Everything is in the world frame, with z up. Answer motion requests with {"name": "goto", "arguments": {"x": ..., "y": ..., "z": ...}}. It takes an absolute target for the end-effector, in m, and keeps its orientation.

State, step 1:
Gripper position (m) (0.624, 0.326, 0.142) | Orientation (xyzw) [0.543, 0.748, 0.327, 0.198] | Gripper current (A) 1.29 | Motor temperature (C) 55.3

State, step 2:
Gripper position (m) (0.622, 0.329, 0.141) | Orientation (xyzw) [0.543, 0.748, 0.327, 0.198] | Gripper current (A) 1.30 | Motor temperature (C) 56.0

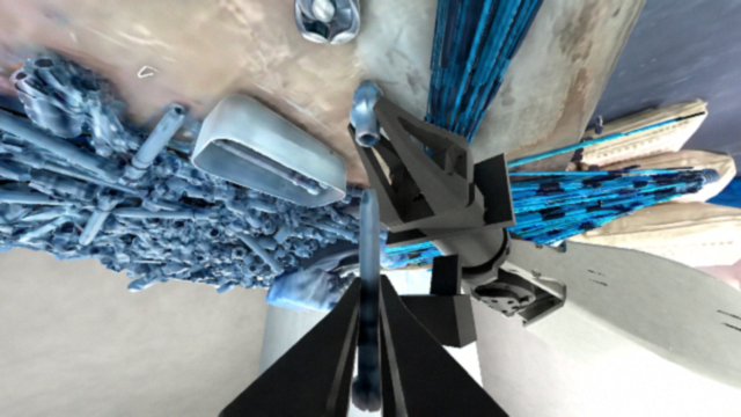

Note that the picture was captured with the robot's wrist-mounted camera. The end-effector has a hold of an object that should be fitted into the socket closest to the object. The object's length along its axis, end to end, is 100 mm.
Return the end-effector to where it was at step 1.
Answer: {"name": "goto", "arguments": {"x": 0.624, "y": 0.326, "z": 0.142}}
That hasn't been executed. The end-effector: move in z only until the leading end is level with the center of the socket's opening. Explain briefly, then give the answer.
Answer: Now at (0.622, 0.329, 0.141)
Move by (0.000, 0.000, -0.034)
x: 0.622 + 0.000 = 0.622
y: 0.329 + 0.000 = 0.329
z: 0.141 - 0.034 = 0.107
Final answer: {"name": "goto", "arguments": {"x": 0.622, "y": 0.329, "z": 0.107}}
